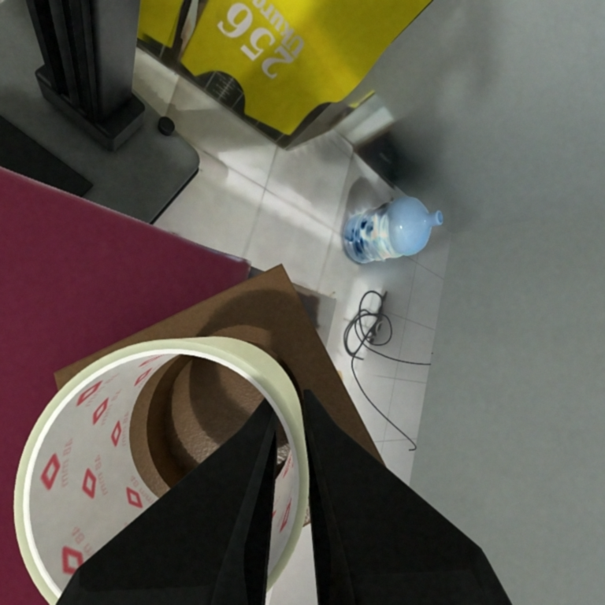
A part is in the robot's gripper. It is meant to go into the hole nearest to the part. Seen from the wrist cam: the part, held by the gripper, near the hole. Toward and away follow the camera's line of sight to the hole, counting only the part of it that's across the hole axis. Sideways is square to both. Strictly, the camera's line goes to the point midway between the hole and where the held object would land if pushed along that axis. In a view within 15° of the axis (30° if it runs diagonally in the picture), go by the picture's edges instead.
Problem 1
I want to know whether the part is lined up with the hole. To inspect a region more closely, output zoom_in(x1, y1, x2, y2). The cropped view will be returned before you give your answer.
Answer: zoom_in(60, 230, 400, 570)
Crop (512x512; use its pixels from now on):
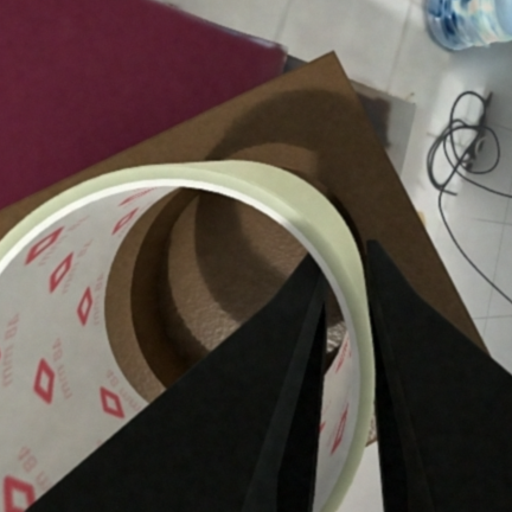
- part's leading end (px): (229, 297)
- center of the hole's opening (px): (248, 281)
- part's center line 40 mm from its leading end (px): (174, 363)
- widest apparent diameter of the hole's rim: 261 px
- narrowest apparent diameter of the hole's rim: 235 px
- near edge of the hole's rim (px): (353, 221)
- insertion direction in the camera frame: [0.04, 0.24, 0.97]
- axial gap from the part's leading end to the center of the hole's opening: 24.6 mm
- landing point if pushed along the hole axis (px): (254, 282)
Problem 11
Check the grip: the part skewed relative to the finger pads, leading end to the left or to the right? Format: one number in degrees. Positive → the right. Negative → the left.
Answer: 0
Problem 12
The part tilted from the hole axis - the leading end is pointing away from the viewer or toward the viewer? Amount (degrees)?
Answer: away, 1°
